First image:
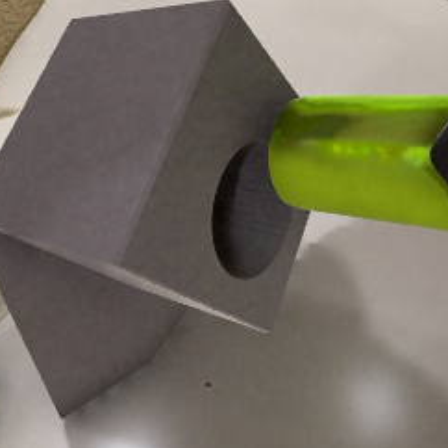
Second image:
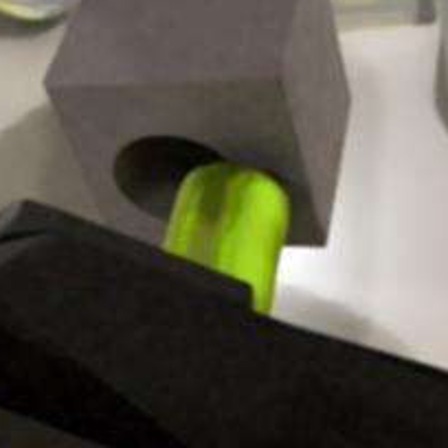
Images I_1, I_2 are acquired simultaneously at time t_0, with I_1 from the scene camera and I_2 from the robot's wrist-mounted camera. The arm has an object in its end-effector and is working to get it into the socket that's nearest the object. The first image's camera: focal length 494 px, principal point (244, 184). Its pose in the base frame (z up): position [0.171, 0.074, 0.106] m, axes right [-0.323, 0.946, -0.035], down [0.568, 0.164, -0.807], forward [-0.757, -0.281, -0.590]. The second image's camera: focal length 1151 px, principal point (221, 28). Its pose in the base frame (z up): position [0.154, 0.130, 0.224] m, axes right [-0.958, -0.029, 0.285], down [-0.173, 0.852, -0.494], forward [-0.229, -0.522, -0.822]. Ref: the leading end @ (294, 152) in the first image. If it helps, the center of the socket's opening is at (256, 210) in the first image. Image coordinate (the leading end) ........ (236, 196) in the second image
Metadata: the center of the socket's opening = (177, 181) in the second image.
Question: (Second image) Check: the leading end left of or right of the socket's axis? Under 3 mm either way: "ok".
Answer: right

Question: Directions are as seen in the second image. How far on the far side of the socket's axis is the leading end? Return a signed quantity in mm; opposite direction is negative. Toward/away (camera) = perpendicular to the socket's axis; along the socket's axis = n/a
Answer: -4
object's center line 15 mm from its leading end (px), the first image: (387, 158)
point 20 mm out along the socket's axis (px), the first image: (381, 232)
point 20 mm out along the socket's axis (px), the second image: (146, 282)
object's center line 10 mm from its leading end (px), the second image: (223, 246)
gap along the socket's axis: 3 mm
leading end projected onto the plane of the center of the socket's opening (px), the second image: (239, 181)
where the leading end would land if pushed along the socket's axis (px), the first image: (277, 150)
